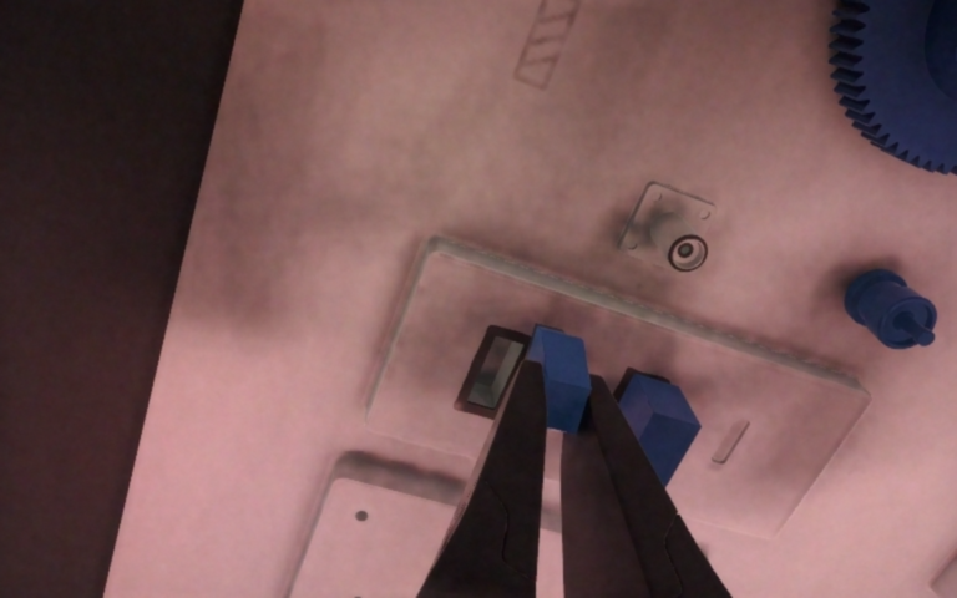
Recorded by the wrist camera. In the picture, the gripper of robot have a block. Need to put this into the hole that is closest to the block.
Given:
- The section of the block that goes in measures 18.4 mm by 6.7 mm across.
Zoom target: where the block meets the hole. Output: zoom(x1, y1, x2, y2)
zoom(410, 190, 660, 440)
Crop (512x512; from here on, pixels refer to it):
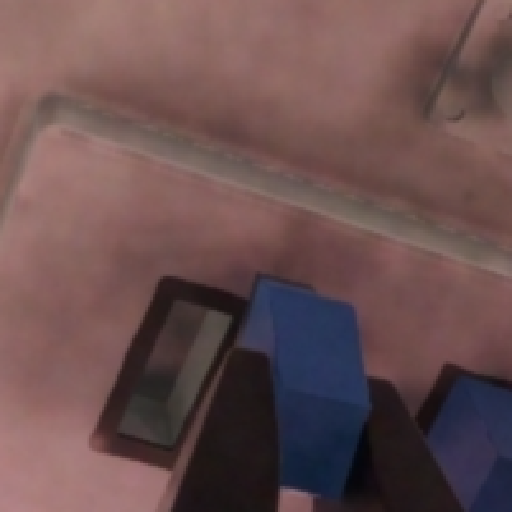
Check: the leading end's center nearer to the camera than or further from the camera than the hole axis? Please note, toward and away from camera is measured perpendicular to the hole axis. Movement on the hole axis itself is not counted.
Nearer
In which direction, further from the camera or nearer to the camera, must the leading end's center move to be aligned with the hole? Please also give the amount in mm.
3 mm further
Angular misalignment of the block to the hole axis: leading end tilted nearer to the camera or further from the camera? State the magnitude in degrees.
10.7° further
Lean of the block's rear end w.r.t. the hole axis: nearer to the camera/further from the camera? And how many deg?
10.7° nearer
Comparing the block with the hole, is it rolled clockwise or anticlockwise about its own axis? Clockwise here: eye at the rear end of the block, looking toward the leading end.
Anticlockwise
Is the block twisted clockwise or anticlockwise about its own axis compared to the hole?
Anticlockwise
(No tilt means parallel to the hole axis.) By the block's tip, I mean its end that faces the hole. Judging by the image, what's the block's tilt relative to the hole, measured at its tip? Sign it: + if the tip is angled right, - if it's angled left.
-5.2°
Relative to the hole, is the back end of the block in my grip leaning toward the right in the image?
Yes
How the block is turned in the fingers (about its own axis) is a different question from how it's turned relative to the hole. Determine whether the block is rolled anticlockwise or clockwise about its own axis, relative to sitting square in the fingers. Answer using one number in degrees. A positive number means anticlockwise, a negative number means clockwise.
-1.0
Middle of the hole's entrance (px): (174, 377)
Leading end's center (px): (261, 356)
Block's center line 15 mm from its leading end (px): (288, 404)
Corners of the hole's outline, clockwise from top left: (175, 297), (236, 316), (173, 452), (114, 435)
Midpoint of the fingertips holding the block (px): (282, 388)
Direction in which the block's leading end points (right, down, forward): [-0.11, -0.24, 0.96]
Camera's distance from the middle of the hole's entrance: 17.7 cm
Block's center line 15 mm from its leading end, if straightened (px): (280, 430)
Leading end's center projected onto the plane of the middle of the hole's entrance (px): (256, 336)
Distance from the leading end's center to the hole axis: 11 mm
